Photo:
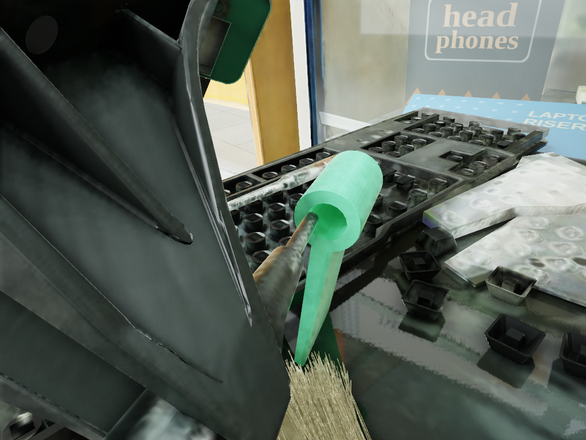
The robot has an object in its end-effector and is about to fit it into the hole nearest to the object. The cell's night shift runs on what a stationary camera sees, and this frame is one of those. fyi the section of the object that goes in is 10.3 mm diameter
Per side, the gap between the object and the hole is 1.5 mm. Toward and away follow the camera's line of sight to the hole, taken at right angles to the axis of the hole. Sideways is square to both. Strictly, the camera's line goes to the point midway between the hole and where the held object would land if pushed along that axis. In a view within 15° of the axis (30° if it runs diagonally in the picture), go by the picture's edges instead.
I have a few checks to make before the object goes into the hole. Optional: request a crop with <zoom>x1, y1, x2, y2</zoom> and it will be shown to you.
<zoom>240, 130, 390, 280</zoom>
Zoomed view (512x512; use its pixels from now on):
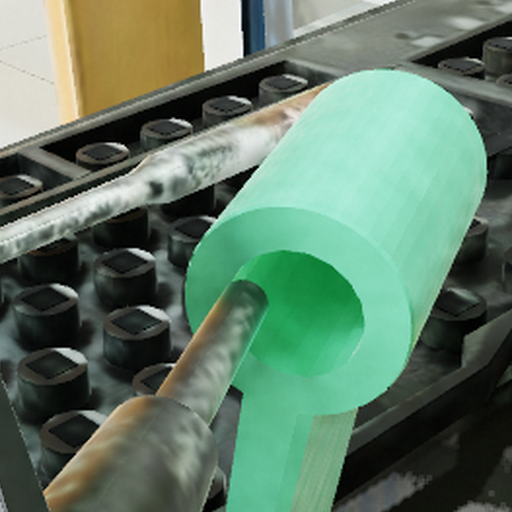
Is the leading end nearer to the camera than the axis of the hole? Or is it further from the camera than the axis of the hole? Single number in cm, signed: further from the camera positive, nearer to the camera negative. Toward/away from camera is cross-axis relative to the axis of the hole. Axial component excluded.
0.0
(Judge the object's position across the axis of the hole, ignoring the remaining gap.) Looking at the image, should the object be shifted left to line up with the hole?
No
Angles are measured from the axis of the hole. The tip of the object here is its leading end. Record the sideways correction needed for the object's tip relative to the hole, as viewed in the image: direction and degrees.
Right, 3°
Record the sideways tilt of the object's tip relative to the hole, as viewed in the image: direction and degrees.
Left, 3°
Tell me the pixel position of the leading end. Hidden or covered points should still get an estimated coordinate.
(245, 300)
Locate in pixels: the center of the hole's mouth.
(294, 314)
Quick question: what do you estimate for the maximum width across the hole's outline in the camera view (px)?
144 px
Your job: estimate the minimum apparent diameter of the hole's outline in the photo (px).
118 px
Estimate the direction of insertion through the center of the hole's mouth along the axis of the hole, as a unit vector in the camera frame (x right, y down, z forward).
[0.36, -0.47, 0.81]
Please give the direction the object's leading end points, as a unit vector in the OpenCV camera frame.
[0.32, -0.49, 0.81]
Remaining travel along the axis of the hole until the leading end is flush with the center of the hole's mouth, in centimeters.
0.3 cm
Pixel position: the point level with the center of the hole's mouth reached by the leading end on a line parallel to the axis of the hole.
(255, 286)
